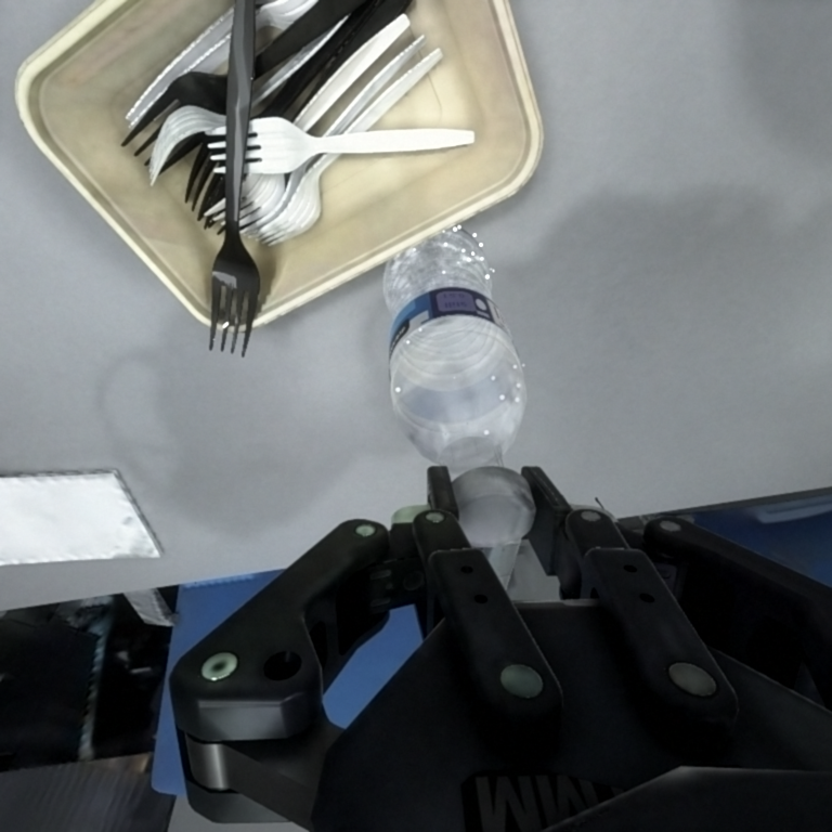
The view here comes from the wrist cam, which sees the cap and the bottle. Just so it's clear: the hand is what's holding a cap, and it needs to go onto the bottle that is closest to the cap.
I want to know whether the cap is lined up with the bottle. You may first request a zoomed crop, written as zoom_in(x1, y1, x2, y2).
zoom_in(430, 430, 560, 560)
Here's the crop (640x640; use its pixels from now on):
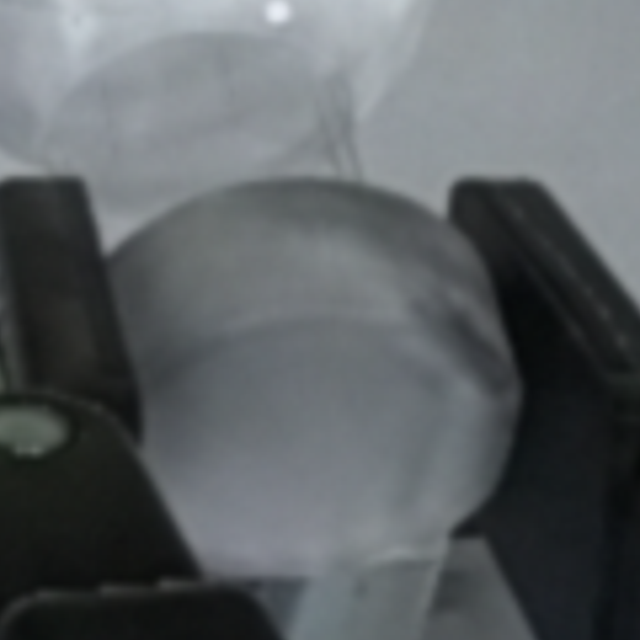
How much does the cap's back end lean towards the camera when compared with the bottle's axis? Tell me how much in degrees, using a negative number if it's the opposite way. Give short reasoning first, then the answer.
Leading end at (278, 316)
10 mm back along its center line: (300, 430)
If it were straight, that would be at (302, 431)
The difference has a component of 1.1 px closer to the camera
At about 9.08 px/mm, that's 1.1 / 9.08 = 0.1 mm
Its back end leans asin(0.1 / 10) = 1° that way, so its leading end points farther from the camera
So: 1
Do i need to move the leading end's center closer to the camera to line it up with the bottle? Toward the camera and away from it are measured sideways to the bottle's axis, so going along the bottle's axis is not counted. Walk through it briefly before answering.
Leading end at (278, 316), bottle at (217, 231)
Gap along the axis ≈ 11.6 mm
Pushed straight on, it lands at (252, 196)
Its miss has a component of 27.9 px closer to the camera
Scale that way ≈ 8.98 px/mm
Offset = 27.9 / 8.98 = 3.1 mm
So: No
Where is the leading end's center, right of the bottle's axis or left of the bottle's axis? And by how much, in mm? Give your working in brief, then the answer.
Leading end at (278, 316), bottle at (217, 231)
Gap along the axis ≈ 11.6 mm
Pushed straight on, it lands at (252, 196)
Its miss has a component of 41.4 px right
Scale that way ≈ 13.39 px/mm
Offset = 41.4 / 13.39 = 3.1 mm
So: Right, 3.1 mm
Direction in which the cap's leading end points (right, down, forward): [-0.03, -0.64, 0.77]
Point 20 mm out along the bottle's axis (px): (258, 446)
